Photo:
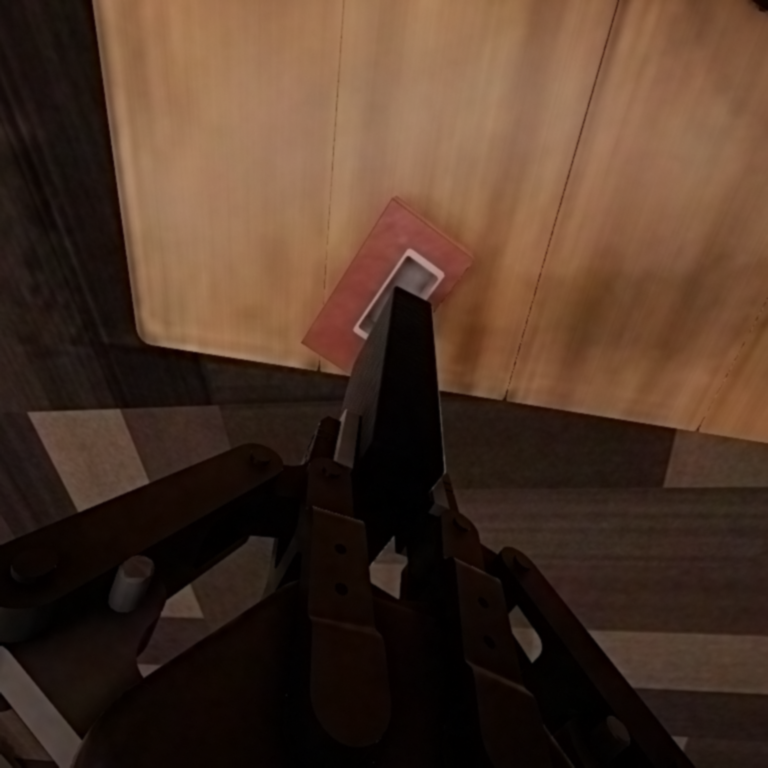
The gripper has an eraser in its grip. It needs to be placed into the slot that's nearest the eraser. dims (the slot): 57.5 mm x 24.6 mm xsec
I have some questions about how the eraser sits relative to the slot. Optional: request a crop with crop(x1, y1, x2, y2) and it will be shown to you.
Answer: crop(160, 160, 580, 580)
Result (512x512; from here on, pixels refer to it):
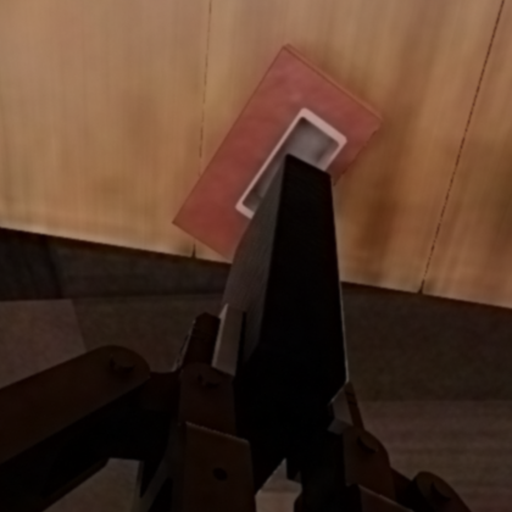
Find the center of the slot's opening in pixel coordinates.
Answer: [289, 174]
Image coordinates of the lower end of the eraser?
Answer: [282, 213]
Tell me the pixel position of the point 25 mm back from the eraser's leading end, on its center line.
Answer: [279, 237]
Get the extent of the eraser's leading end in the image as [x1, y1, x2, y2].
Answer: [235, 151, 332, 267]
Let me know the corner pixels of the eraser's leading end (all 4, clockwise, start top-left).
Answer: [287, 151], [332, 174], [277, 267], [235, 248]
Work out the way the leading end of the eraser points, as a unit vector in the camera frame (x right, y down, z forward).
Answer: [0.07, -0.52, 0.85]
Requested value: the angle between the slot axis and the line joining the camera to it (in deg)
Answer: 15.4°
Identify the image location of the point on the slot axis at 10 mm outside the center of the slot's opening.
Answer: [287, 179]
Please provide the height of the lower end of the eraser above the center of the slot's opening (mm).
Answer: 36 mm
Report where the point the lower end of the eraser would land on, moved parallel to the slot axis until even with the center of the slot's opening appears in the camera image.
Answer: [287, 191]
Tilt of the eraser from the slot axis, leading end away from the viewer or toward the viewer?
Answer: toward
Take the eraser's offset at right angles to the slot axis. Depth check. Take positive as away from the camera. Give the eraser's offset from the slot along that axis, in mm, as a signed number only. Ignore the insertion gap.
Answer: +9
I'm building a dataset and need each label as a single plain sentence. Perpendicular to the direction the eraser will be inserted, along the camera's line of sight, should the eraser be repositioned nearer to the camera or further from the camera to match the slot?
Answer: It should be repositioned nearer to the camera.
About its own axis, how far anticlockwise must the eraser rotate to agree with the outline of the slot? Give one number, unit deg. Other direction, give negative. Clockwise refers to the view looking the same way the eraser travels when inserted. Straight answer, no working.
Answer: -7.2
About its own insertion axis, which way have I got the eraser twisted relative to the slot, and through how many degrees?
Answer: Counterclockwise, through 7.2 degrees.
